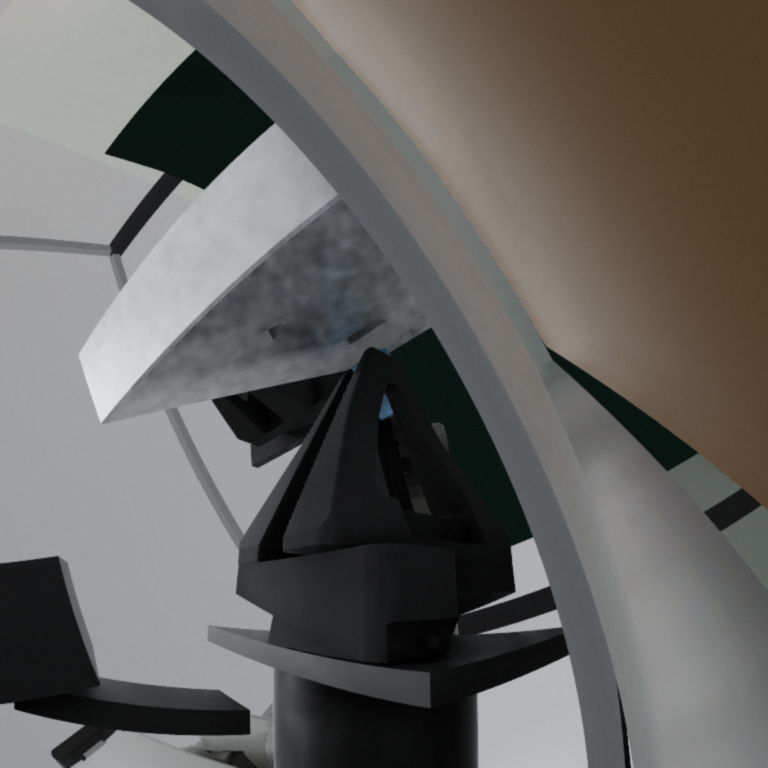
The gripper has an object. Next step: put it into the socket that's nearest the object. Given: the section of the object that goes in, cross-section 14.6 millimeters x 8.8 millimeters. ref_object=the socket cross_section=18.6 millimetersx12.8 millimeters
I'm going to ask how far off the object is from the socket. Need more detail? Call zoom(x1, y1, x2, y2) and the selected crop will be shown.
zoom(310, 300, 410, 400)
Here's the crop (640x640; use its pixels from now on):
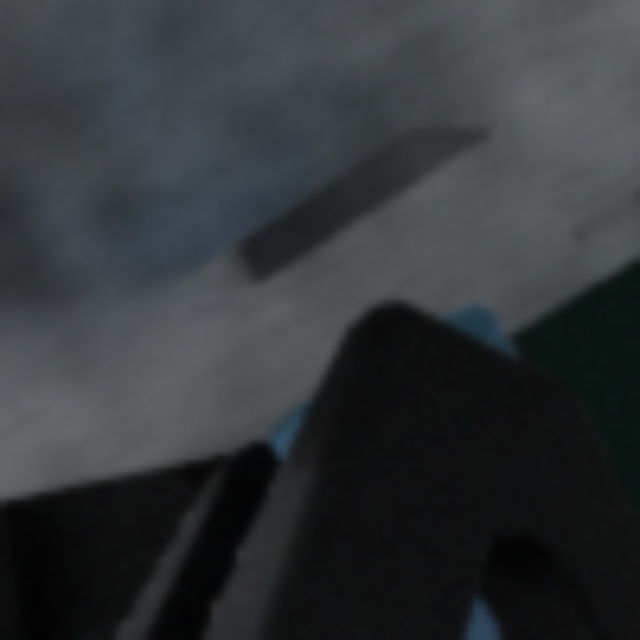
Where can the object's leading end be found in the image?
(366, 363)
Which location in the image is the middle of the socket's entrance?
(333, 209)
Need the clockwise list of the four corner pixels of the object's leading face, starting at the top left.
(252, 434), (378, 330), (485, 291), (355, 394)
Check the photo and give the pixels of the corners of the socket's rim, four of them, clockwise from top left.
(163, 292), (419, 124), (497, 131), (256, 286)
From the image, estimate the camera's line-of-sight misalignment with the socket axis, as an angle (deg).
78.3°
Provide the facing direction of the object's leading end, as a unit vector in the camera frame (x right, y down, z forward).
[-0.48, -0.87, 0.08]
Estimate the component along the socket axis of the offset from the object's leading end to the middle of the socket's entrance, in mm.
9.0 mm
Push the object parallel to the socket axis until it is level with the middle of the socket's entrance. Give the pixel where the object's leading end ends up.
(295, 232)
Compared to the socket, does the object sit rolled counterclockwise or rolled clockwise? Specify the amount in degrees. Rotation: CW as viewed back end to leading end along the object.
Counterclockwise, 27.4°
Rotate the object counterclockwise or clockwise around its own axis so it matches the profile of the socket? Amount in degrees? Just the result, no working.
Clockwise, 27.4°
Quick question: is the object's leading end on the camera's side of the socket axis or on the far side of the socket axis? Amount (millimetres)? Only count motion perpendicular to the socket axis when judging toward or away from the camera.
Far side, 0.6 mm
